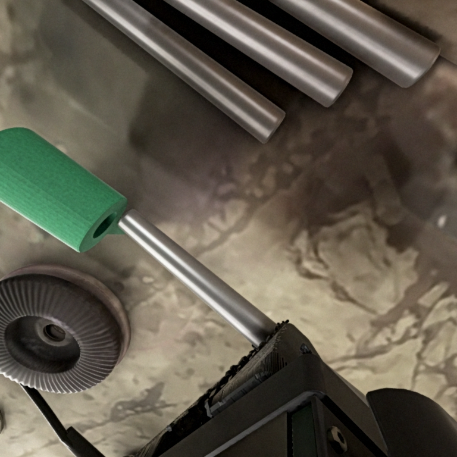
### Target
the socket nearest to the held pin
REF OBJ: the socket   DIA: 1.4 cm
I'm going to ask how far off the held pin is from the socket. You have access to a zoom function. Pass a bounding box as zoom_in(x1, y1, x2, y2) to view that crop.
zoom_in(50, 130, 210, 290)
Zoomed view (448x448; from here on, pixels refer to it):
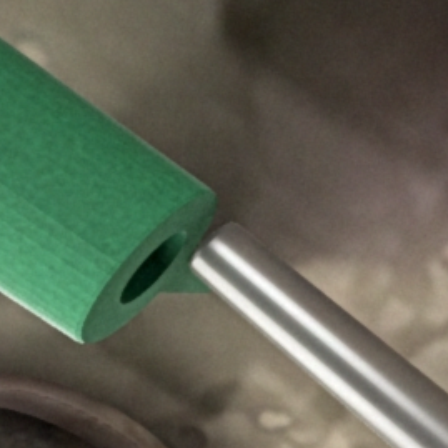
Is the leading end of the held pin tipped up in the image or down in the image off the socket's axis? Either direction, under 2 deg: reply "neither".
up
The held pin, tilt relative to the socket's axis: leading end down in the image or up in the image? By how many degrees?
up, 5 deg
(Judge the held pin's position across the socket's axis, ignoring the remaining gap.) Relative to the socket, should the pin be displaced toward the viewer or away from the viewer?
Toward the viewer
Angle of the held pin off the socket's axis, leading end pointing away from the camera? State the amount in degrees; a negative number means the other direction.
+2
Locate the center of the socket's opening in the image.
x=154, y=267
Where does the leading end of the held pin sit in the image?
x=210, y=243
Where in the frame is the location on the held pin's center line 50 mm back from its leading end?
x=442, y=438
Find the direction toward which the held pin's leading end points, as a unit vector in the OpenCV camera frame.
[-0.74, -0.66, -0.11]
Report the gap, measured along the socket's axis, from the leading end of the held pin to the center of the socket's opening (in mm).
3.3 mm
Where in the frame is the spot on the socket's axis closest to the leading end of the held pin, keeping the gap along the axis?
x=173, y=280
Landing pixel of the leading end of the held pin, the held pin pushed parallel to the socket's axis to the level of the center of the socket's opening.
x=192, y=230
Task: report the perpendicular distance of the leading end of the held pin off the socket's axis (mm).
8.6 mm
